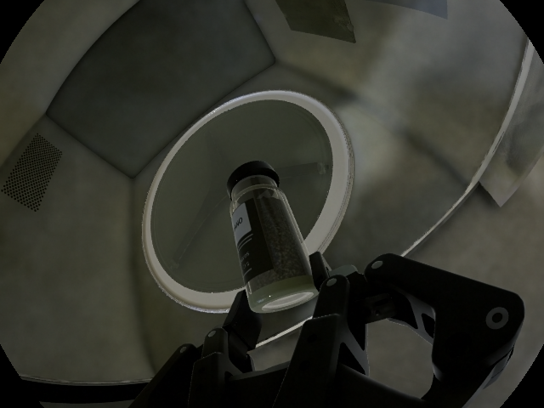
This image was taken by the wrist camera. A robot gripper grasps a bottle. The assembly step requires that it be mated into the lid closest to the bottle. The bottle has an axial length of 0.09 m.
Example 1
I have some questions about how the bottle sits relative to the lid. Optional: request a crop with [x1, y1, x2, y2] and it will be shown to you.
[160, 130, 410, 380]
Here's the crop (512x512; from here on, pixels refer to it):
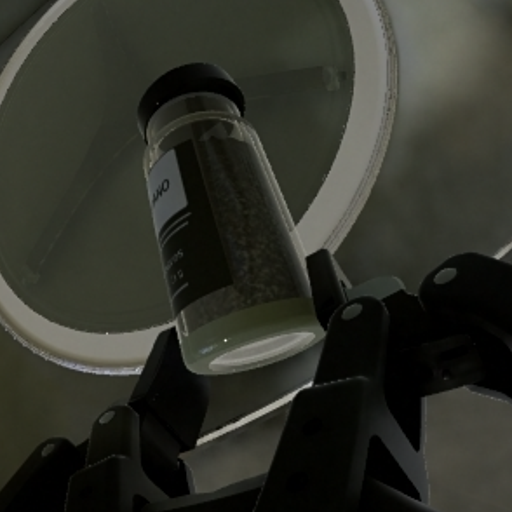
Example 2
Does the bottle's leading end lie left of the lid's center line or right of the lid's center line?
left
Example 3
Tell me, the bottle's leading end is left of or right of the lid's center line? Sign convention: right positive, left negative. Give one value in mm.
-2.1
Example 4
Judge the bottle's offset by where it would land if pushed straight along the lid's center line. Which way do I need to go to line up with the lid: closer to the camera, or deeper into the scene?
Deeper into the scene.
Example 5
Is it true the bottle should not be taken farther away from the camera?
No
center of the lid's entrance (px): (196, 123)
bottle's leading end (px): (194, 128)
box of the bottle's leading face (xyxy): [146, 92, 239, 160]
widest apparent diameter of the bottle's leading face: 95 px
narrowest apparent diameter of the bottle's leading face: 65 px
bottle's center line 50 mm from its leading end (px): (226, 237)
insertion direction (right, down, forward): [-0.43, -0.67, 0.60]
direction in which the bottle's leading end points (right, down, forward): [-0.26, -0.73, 0.63]
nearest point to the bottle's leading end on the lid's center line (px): (202, 132)
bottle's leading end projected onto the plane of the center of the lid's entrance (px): (188, 119)
